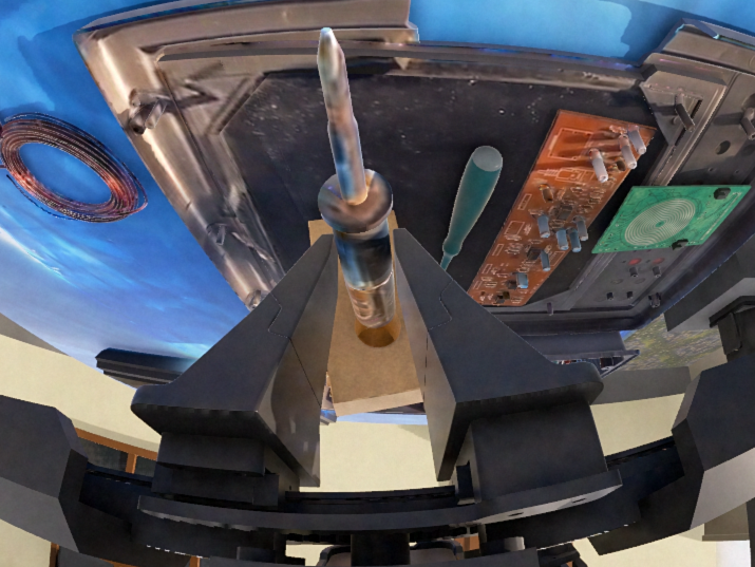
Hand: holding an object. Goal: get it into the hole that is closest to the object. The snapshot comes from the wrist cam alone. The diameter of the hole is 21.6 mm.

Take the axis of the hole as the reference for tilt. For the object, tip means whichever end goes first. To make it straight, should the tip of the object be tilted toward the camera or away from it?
The tip should be tilted 2° toward the camera.
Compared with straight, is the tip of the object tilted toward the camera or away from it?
The tip is tilted 2° away from the camera.
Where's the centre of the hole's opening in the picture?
(377, 325)
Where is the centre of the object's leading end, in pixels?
(375, 310)
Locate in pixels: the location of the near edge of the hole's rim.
(375, 347)
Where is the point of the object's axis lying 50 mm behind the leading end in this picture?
(364, 253)
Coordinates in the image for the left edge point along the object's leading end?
(355, 308)
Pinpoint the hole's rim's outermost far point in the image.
(380, 304)
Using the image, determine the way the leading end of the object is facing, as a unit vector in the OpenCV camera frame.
[0.08, 0.56, 0.83]
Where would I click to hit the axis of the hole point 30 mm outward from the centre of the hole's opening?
(381, 299)
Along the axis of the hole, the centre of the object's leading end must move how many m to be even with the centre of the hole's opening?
0.0191 m
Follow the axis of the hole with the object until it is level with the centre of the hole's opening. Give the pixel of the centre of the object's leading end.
(373, 325)
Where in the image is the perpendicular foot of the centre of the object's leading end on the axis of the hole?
(379, 310)
